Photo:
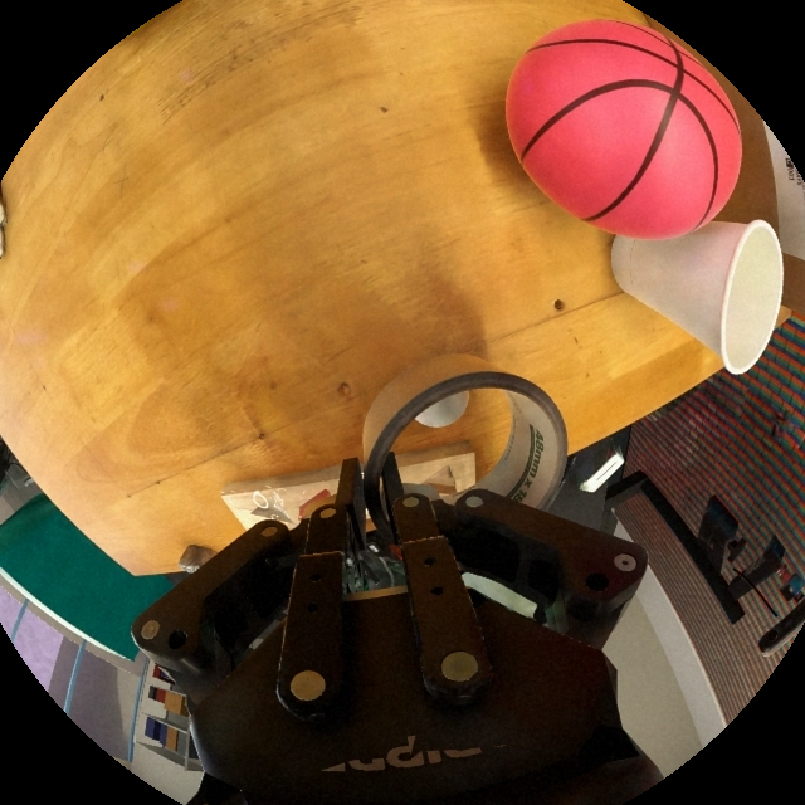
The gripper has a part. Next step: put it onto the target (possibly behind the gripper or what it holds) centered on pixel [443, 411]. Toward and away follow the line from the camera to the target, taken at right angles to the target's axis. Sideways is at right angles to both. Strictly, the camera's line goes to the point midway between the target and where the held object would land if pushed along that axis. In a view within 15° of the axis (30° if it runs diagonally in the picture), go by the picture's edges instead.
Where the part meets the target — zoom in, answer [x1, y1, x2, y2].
[270, 340, 500, 570]
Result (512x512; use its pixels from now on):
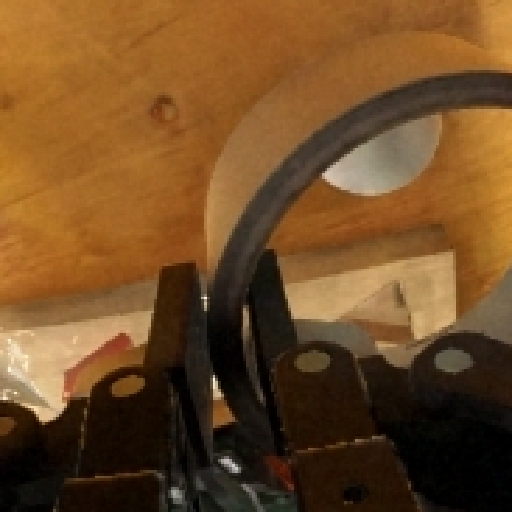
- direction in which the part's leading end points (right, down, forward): [-0.14, -0.29, 0.95]
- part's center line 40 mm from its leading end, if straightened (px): (436, 335)

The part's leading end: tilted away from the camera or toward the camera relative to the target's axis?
away
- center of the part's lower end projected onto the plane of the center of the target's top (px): (382, 184)
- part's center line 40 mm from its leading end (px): (448, 296)
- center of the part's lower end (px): (394, 216)
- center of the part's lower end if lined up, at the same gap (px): (396, 192)

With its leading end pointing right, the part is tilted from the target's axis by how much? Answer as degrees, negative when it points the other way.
-7

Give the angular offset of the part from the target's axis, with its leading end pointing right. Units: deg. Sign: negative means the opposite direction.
-7

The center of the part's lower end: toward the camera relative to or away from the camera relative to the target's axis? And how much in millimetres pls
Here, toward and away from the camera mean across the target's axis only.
away, 7 mm

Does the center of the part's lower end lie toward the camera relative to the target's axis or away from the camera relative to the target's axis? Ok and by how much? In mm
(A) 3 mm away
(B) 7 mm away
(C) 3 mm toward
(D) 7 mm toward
B
